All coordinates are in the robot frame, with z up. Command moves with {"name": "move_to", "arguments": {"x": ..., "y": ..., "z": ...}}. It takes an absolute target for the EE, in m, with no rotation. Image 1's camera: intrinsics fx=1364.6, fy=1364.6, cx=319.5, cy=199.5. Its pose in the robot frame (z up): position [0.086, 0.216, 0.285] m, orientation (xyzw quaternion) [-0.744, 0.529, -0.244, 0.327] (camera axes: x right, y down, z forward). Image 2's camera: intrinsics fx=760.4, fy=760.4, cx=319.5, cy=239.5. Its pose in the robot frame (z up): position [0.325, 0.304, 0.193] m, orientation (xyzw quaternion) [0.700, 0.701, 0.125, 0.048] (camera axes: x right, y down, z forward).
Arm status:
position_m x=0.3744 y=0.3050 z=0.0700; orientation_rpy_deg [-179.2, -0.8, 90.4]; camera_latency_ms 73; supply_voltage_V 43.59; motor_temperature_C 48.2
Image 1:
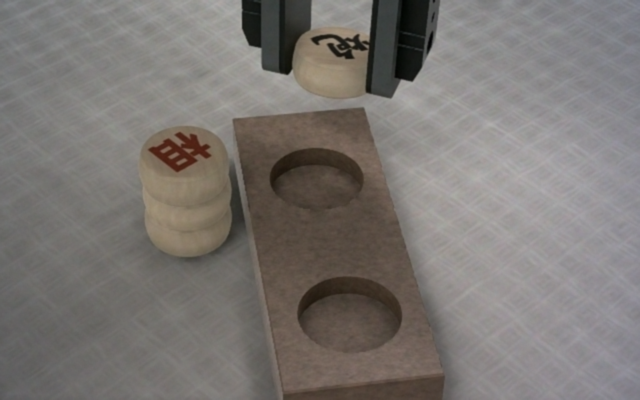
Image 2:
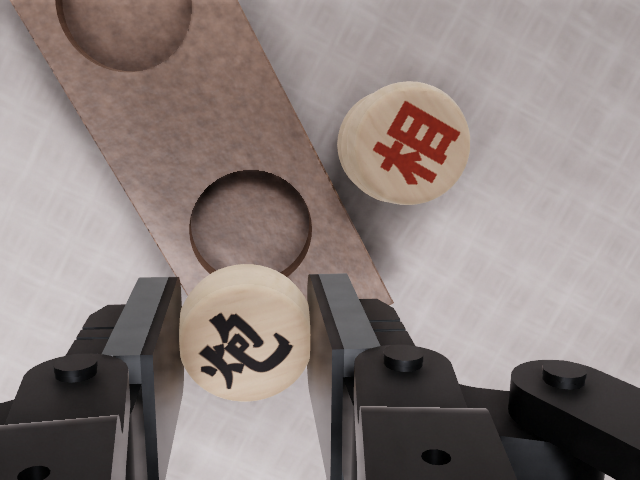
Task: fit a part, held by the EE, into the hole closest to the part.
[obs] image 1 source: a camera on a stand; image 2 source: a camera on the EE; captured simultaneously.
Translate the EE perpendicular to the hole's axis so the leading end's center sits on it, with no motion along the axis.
{"name": "move_to", "arguments": {"x": 0.3642, "y": 0.3066, "z": 0.0700}}

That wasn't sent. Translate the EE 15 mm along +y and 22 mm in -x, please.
{"name": "move_to", "arguments": {"x": 0.3524, "y": 0.3200, "z": 0.0700}}

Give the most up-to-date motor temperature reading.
48.2 C
